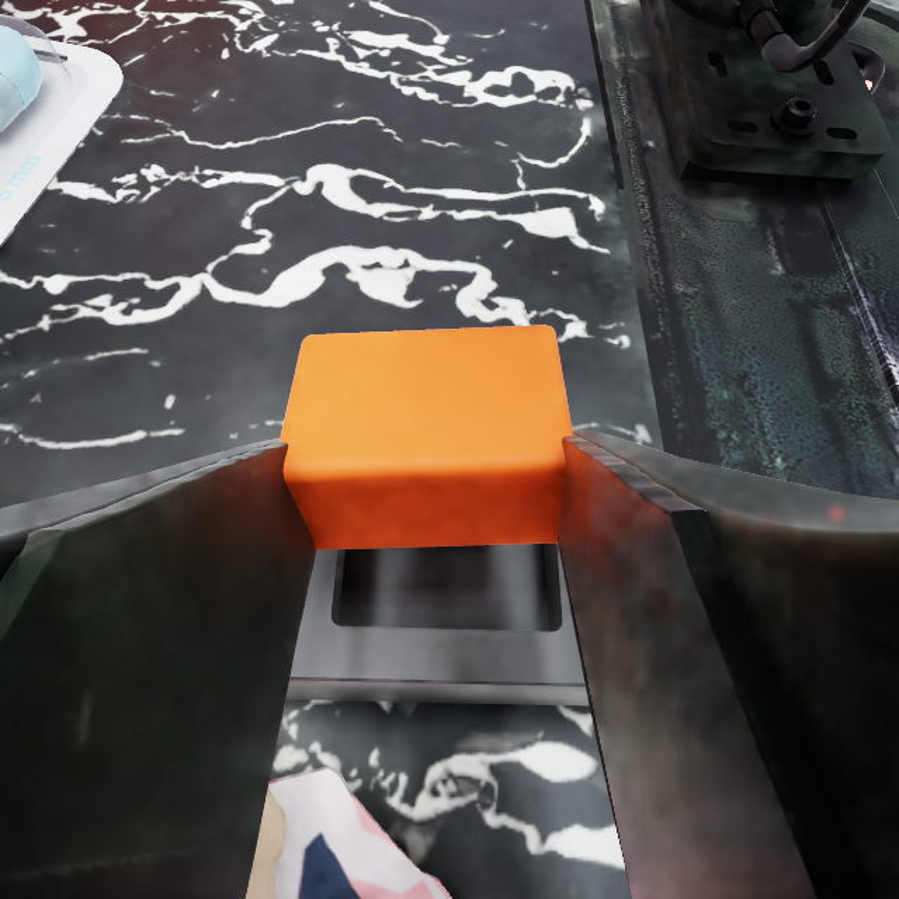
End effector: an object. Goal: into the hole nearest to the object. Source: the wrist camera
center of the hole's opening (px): [448, 548]
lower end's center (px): [434, 476]
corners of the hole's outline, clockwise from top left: [345, 472], [552, 480], [563, 631], [329, 625]
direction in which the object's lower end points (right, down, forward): [0.05, 0.65, 0.76]
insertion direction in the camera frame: [-0.06, 0.48, 0.87]
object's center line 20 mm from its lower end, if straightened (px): [439, 418]
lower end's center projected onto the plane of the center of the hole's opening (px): [431, 519]
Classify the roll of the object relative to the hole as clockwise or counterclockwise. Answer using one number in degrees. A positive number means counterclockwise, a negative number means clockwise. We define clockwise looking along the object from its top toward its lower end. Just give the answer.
1
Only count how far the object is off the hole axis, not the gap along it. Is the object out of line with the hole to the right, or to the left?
left
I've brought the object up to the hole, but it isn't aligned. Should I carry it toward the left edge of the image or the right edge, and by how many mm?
The right edge, 4.3 mm
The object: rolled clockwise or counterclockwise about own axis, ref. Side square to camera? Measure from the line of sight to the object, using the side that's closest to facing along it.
clockwise
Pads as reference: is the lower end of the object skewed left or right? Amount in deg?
left, 2°
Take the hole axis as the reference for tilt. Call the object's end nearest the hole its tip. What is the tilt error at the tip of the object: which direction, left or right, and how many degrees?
Right, 7°
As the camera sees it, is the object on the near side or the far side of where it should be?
the far side
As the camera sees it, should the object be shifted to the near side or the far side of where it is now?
the near side
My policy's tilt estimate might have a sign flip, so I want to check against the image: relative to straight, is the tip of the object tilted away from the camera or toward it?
The tip is tilted toward the camera.
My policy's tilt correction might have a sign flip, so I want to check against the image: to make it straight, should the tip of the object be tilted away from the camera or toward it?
The tip should be tilted away from the camera.
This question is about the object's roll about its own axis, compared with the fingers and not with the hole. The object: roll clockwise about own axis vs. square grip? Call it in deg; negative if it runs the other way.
0
